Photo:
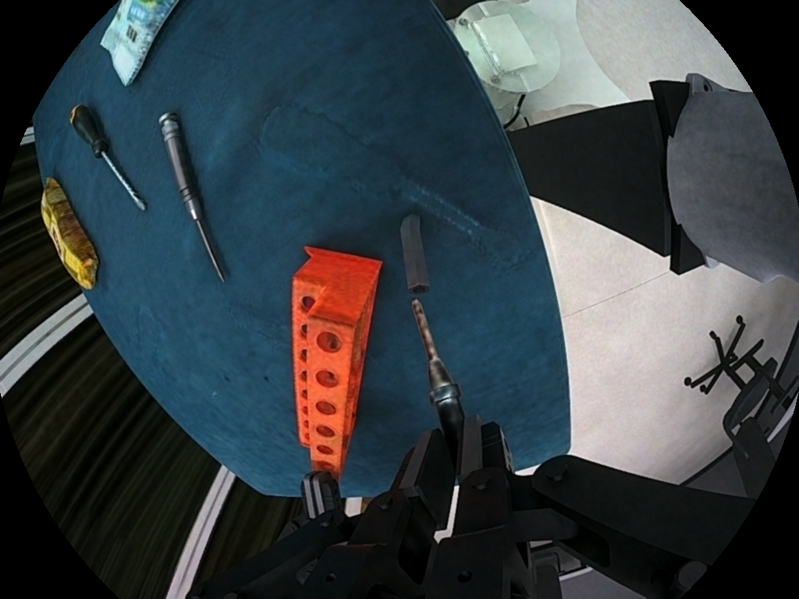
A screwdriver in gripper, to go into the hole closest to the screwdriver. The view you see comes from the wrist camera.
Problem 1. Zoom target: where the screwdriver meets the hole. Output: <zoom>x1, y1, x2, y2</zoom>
<zoom>370, 250, 470, 350</zoom>
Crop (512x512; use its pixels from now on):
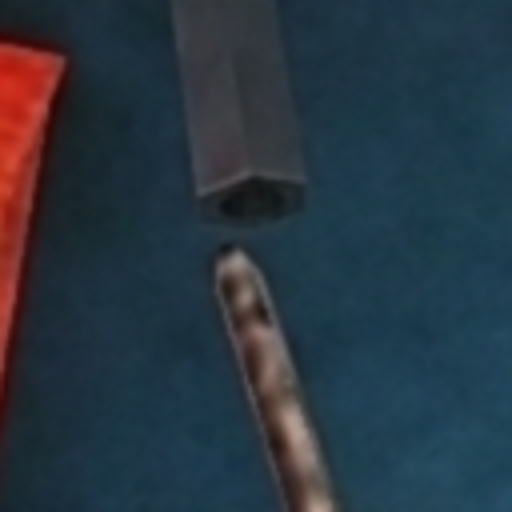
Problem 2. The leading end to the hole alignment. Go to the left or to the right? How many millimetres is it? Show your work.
Leading end at (228, 248), hole at (252, 203)
Gap along the axis ≈ 5.1 mm
Pushed straight in, it lands at (222, 201)
Its miss has a component of 29.6 px to the left
Scale that way ≈ 10.08 px/mm
Offset = 29.6 / 10.08 = 2.9 mm
Answer: Right, 2.9 mm
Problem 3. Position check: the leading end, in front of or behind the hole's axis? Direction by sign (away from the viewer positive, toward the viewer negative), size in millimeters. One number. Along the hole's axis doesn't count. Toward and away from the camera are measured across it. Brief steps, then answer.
Leading end at (228, 248), hole at (252, 203)
Gap along the axis ≈ 5.1 mm
Pushed straight in, it lands at (222, 201)
Its miss has a component of 6.0 px toward the viewer
Scale that way ≈ 4.28 px/mm
Offset = 6.0 / 4.28 = 1.4 mm
Answer: -1.4
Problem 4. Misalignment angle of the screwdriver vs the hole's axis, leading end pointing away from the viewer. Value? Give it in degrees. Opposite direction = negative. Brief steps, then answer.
If it were straight, the screwdriver would be seen about 67° from end-on
It's seen about 58° from end-on
Its rear end leans 67 - 58 = 9° toward the viewer, so its leading end points away from the viewer
Answer: 9
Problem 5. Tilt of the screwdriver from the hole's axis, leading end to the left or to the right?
Left
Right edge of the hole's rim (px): (286, 198)
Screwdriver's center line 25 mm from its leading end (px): (302, 475)
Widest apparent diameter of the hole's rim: 68 px
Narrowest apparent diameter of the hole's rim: 28 px
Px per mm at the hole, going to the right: 10.0
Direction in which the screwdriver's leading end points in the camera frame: [-0.23, -0.81, 0.54]
